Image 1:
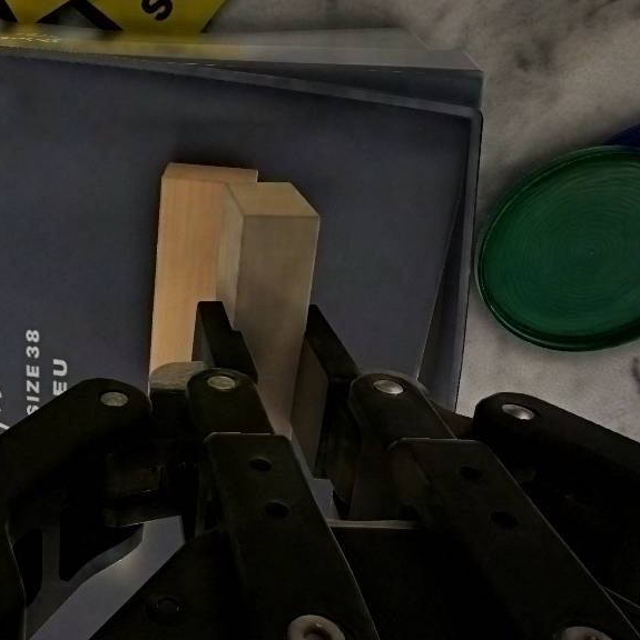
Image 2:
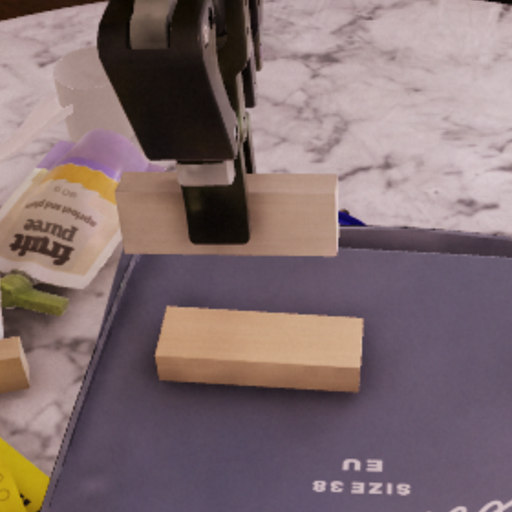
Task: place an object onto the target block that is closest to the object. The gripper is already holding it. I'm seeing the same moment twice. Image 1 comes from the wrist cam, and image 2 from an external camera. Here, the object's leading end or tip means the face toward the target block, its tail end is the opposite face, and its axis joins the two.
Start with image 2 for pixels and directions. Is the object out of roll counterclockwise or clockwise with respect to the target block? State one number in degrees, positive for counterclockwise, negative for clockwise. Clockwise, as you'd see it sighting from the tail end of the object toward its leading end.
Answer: 1
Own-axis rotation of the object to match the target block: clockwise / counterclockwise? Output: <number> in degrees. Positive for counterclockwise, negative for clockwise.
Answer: -1
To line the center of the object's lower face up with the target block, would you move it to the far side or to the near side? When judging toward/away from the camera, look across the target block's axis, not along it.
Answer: Near side
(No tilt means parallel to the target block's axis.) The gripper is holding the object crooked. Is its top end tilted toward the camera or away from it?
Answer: away
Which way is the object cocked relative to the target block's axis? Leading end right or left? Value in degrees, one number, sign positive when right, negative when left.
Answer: 1
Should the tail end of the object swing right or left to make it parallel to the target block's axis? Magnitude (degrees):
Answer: Right, 1°
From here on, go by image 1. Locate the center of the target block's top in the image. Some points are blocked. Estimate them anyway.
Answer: [196, 306]
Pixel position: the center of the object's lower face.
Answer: [243, 335]
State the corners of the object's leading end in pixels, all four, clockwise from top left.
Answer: [224, 180], [291, 181], [258, 467], [201, 466]
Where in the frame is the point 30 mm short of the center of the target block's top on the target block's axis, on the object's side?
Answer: [185, 358]
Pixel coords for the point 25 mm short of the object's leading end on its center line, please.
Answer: [262, 389]
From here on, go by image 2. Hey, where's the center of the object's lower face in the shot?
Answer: [232, 244]
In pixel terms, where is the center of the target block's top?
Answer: [261, 336]
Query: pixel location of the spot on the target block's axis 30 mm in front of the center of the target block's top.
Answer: [258, 279]
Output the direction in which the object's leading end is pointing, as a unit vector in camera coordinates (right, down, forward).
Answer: [0.00, 0.80, 0.60]
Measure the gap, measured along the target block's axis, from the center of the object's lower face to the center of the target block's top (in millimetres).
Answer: 33.5 mm
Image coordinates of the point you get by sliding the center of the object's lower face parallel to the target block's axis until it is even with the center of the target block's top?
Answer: [237, 308]
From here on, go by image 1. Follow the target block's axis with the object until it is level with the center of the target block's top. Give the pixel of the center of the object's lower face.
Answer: [248, 278]
